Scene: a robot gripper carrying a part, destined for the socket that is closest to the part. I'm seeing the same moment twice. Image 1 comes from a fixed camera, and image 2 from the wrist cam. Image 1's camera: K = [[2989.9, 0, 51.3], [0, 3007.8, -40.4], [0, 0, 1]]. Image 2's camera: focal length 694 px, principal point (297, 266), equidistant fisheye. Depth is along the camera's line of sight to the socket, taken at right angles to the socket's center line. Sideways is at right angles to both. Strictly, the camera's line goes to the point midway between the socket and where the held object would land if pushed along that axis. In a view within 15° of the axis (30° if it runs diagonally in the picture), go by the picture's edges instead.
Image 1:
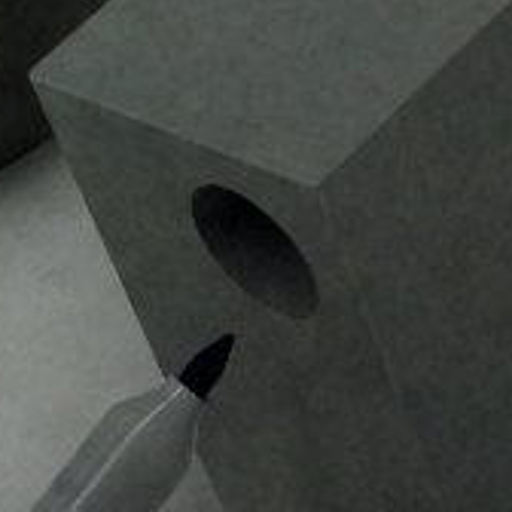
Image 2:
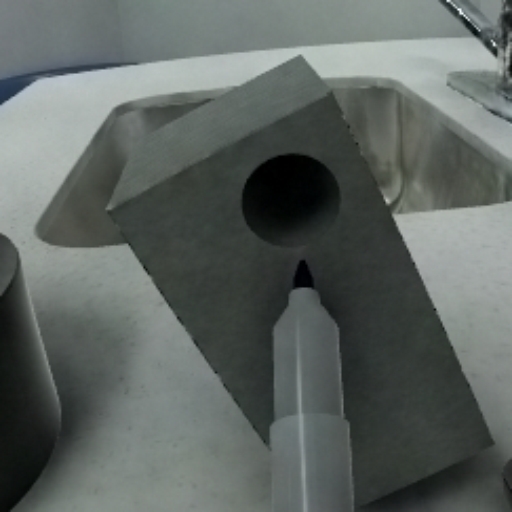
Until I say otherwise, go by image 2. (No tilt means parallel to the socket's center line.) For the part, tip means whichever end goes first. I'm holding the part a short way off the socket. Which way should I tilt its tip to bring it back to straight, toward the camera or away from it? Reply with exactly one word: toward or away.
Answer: away

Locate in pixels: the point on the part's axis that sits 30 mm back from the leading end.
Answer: (309, 426)

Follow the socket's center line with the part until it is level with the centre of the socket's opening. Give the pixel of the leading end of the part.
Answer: (299, 249)

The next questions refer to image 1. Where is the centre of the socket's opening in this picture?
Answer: (254, 252)

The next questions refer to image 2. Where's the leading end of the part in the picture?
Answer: (302, 259)

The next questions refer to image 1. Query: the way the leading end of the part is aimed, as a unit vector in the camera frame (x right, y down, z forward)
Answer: [0.61, -0.79, -0.09]

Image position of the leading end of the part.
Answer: (233, 334)

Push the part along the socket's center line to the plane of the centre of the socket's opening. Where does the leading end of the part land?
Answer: (261, 306)

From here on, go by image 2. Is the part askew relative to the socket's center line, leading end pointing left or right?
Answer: Right

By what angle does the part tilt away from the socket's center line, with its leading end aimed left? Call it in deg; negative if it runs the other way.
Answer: -11

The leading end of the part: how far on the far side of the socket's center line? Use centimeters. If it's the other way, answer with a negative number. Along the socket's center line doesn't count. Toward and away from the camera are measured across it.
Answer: 0.90

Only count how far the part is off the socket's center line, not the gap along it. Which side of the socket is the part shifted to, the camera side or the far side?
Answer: The far side, 9.0 mm.

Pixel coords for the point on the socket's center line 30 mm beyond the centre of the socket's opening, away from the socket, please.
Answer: (312, 277)

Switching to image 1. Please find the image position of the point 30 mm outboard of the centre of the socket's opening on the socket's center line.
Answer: (48, 449)

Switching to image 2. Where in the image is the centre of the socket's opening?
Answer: (291, 201)

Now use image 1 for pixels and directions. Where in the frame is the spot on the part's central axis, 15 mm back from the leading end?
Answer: (143, 448)
